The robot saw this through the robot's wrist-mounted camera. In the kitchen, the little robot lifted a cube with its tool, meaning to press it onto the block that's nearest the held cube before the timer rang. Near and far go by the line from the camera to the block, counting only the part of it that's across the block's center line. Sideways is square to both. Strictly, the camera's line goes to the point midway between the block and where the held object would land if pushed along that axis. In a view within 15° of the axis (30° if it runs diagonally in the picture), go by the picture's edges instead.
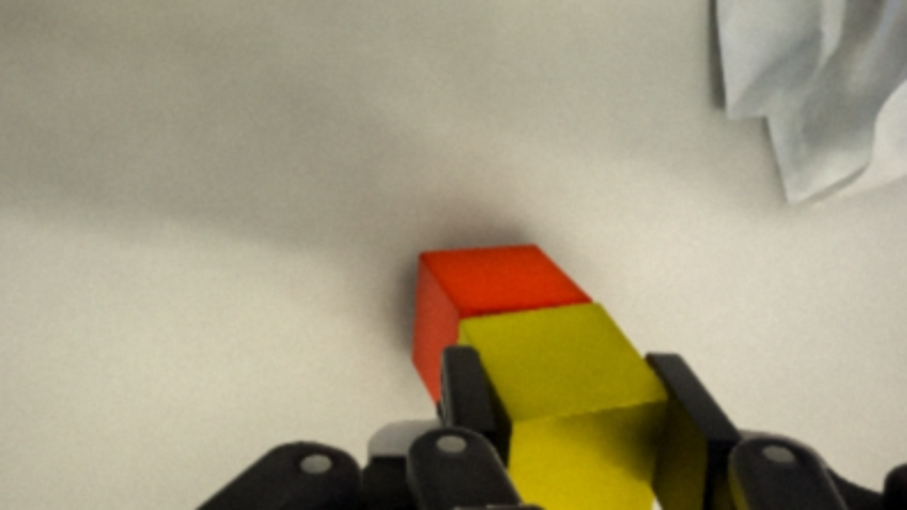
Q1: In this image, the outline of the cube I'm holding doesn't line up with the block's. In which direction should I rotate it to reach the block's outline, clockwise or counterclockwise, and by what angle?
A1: Clockwise, 4°.
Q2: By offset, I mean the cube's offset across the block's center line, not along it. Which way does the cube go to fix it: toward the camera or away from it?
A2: Away from the camera, 3 mm.
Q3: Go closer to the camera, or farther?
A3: Farther.
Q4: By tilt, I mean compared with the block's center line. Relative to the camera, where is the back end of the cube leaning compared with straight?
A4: Away from the camera
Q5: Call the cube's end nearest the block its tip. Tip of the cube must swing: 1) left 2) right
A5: 1
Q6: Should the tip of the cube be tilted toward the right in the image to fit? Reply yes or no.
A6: no
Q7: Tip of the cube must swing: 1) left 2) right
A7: 1
